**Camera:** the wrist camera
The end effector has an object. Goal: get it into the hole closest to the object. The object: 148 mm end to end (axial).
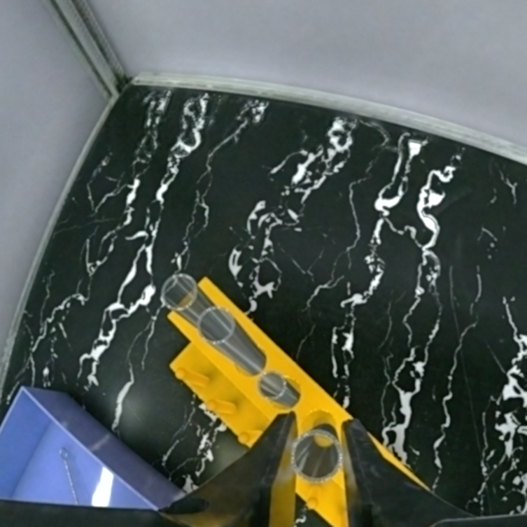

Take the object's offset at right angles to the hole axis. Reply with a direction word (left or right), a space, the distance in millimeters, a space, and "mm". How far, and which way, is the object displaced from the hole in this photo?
right 4.2 mm

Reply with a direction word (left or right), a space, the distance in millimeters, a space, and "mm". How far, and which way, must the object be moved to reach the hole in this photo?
left 4.2 mm

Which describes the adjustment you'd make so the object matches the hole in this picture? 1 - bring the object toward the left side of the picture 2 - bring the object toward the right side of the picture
1

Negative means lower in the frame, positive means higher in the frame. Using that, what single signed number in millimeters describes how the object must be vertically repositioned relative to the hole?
+5.3 mm

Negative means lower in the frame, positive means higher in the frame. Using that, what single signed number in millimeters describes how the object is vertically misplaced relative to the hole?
-5.3 mm
